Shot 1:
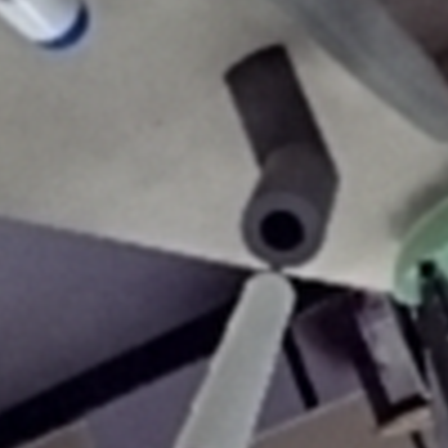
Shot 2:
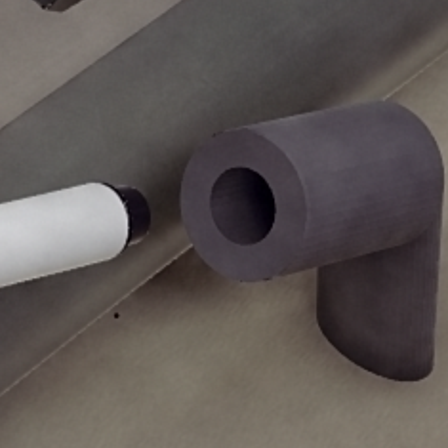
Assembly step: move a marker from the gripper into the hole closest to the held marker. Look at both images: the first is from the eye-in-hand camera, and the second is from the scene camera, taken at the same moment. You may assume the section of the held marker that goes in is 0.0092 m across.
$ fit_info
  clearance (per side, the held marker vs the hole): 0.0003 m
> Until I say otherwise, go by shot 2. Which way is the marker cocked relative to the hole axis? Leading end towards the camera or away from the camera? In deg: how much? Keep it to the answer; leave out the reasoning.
Towards, 6°
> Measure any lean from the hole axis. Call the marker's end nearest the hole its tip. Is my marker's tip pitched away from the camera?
No.
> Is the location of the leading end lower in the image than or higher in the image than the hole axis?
Higher
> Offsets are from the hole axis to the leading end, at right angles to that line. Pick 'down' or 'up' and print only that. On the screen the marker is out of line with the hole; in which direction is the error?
up
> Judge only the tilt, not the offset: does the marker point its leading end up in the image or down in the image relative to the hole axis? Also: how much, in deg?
0°
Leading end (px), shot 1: [273, 284]
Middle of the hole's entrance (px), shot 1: [281, 231]
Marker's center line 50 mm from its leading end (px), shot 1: [227, 405]
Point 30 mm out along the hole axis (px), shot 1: [258, 294]
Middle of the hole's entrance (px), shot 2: [242, 206]
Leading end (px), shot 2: [129, 214]
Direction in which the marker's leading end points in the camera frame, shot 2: [0.66, -0.16, 0.73]
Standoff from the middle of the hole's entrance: 2.34 cm
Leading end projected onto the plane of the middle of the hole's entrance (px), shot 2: [240, 188]
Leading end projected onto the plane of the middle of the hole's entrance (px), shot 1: [290, 235]
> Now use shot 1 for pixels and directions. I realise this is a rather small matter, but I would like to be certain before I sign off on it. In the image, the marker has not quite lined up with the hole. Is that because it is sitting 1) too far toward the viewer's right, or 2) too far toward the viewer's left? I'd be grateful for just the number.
1
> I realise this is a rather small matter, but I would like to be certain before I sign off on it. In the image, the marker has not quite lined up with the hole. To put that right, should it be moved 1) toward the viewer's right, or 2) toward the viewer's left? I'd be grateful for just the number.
2
